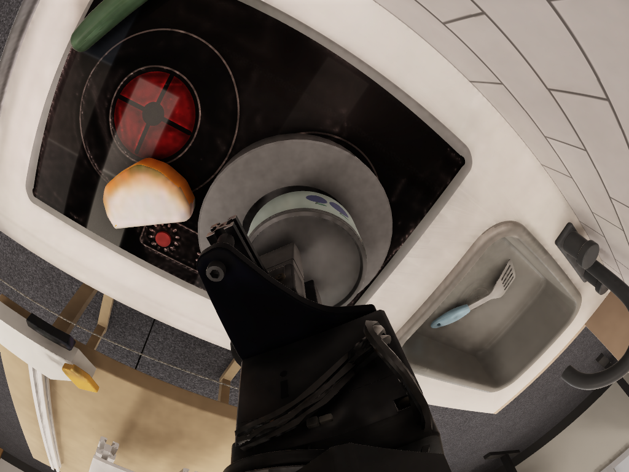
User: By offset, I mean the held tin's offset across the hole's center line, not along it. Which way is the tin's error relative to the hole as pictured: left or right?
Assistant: Right

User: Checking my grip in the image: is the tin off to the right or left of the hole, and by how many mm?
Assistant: Right, 3 mm

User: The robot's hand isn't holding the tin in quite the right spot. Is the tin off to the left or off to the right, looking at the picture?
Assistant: It's off to the right.

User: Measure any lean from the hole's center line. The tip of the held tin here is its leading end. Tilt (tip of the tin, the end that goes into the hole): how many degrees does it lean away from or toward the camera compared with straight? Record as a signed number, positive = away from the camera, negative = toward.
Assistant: 2.4°

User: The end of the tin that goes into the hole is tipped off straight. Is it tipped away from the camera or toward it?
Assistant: away

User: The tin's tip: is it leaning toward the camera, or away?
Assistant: away

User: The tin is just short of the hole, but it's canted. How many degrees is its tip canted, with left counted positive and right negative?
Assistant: -3.3°

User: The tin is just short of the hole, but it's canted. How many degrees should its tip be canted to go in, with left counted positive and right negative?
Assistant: +3.3°
